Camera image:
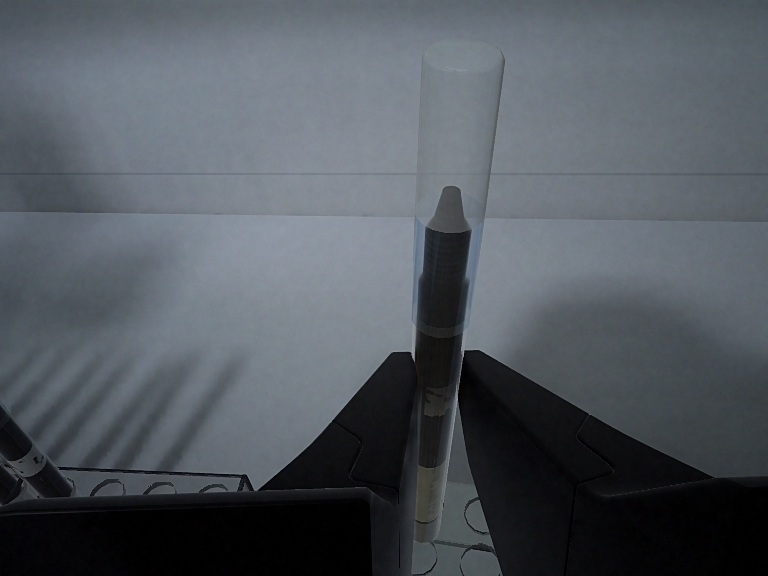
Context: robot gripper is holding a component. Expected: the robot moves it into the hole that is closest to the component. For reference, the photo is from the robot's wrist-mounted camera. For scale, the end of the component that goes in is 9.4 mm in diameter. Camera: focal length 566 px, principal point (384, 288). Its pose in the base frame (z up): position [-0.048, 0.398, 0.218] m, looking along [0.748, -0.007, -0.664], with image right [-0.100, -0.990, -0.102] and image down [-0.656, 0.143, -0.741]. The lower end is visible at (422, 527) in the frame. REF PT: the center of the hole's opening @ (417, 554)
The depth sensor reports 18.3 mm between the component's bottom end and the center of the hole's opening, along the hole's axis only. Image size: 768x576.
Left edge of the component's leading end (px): (405, 529)
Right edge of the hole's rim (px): (436, 551)
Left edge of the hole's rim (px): (397, 556)
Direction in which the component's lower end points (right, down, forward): [0.01, 0.72, 0.70]
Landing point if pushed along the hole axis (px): (426, 555)
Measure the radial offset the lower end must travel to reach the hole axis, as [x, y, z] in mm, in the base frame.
[0.8, 2.6, 0.0]
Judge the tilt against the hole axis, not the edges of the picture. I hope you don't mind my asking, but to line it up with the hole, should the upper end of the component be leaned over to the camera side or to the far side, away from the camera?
Far side
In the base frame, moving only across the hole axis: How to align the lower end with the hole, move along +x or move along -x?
+x
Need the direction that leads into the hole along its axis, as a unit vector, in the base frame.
[0.00, 0.00, -1.00]
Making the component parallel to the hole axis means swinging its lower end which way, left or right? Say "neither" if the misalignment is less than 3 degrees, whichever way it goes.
Right
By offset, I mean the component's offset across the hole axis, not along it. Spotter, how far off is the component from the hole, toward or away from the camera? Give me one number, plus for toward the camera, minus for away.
+0.7 mm
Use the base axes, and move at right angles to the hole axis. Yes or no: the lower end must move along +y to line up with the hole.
Yes
